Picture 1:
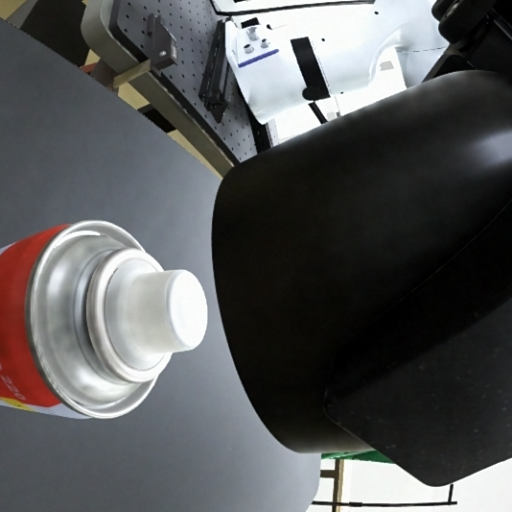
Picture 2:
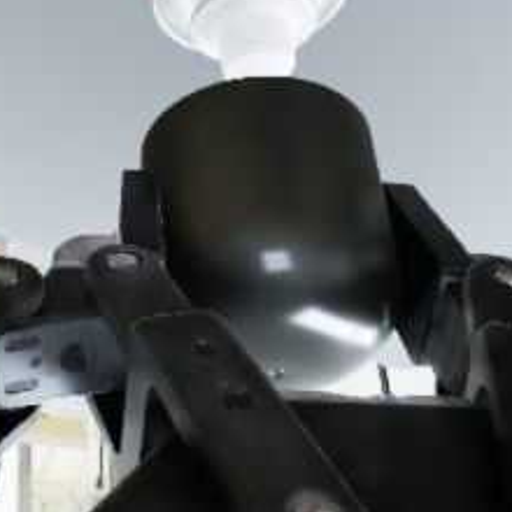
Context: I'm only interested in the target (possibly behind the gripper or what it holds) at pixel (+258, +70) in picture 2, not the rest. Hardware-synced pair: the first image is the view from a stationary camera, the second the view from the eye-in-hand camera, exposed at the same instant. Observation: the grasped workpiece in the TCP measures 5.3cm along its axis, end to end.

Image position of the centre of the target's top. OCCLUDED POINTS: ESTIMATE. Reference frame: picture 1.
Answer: (190, 309)
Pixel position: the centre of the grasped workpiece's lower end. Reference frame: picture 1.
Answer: (301, 301)
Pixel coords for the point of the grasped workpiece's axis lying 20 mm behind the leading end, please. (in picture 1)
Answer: (409, 273)
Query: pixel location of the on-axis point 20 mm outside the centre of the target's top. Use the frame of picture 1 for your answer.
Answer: (279, 299)
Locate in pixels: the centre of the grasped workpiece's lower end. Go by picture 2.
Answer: (254, 157)
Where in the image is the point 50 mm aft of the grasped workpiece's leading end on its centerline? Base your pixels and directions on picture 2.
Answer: (274, 358)
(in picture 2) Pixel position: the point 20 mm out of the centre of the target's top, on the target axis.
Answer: (267, 141)
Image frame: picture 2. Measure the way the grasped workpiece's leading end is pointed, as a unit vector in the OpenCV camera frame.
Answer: [0.03, -0.79, 0.61]
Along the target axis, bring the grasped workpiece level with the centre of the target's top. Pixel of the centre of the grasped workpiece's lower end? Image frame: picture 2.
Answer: (243, 65)
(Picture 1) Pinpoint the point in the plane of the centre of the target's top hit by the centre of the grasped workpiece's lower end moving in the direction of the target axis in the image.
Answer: (179, 314)
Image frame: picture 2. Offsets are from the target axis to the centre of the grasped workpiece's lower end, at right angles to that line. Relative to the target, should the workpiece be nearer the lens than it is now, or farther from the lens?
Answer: Farther
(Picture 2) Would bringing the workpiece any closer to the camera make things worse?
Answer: Yes
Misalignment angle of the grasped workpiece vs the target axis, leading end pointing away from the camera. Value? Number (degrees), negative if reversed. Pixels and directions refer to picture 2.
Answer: 12
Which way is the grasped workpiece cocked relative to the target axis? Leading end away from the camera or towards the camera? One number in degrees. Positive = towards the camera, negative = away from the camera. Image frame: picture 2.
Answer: -12
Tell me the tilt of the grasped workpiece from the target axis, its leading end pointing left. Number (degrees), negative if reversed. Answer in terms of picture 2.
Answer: -1
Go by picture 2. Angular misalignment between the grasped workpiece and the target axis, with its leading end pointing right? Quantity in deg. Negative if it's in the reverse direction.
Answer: 1
